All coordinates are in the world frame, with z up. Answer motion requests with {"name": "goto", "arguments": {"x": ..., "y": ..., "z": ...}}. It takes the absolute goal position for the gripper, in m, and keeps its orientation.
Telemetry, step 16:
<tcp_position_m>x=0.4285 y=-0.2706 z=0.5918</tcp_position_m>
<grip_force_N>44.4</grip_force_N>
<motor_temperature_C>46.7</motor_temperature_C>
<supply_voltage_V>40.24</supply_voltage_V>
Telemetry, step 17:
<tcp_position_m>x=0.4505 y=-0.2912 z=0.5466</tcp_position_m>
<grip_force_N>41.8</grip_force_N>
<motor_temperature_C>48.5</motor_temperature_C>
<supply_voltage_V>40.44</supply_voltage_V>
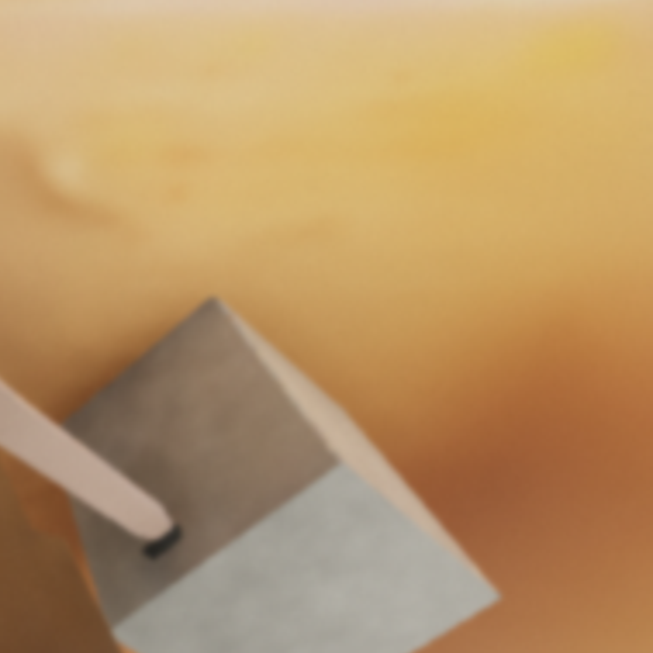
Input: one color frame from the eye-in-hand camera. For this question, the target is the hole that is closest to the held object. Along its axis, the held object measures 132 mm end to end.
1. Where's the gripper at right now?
x=0.4505 y=-0.2912 z=0.5466

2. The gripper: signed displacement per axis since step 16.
x=0.0220 y=-0.0206 z=-0.0452
